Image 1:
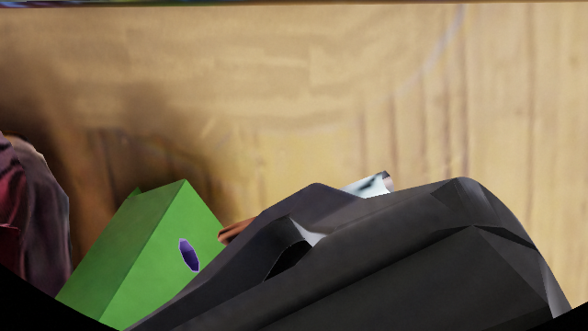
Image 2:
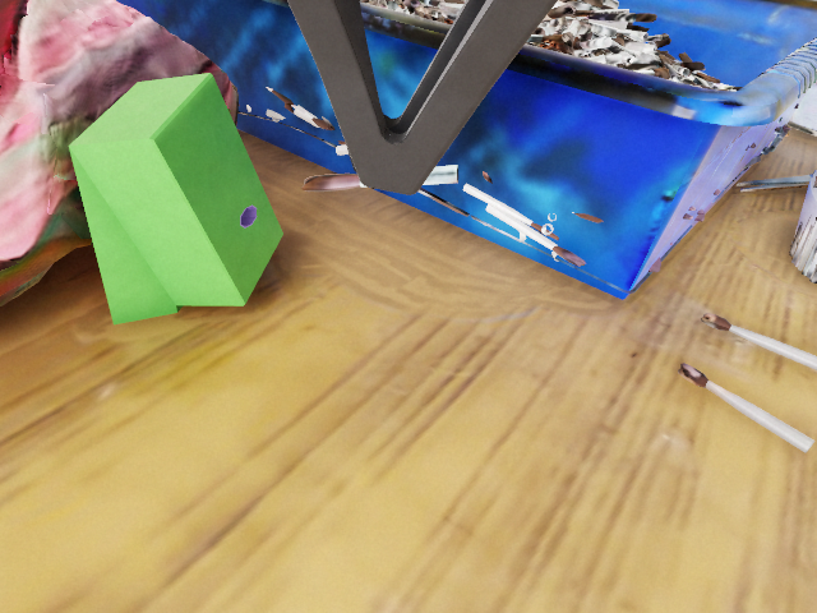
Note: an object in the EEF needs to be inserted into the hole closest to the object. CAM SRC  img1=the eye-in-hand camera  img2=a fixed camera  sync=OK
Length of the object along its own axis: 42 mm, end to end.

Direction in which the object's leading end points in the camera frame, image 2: [-0.98, 0.02, 0.20]
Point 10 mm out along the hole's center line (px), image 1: (220, 247)

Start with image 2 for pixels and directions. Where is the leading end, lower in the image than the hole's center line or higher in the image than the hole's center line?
Higher

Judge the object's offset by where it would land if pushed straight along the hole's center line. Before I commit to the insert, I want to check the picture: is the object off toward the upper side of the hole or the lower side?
It's off toward the upper side in the picture.
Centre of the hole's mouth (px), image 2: (248, 216)
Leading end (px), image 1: (222, 246)
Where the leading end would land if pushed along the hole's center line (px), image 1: (167, 260)
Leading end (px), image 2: (301, 184)
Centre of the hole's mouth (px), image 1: (189, 255)
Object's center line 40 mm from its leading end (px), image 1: (379, 185)
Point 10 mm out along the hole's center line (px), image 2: (281, 215)

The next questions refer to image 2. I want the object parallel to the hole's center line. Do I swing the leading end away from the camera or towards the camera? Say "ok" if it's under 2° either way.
Away

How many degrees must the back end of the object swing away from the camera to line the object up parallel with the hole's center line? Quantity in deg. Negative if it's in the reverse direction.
-5.4
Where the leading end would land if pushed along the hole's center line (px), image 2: (246, 187)

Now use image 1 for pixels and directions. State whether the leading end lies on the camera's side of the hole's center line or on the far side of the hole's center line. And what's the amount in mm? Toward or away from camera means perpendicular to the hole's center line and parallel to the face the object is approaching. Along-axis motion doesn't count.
Camera's side, 7.9 mm

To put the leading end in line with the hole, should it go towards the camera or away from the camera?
Away
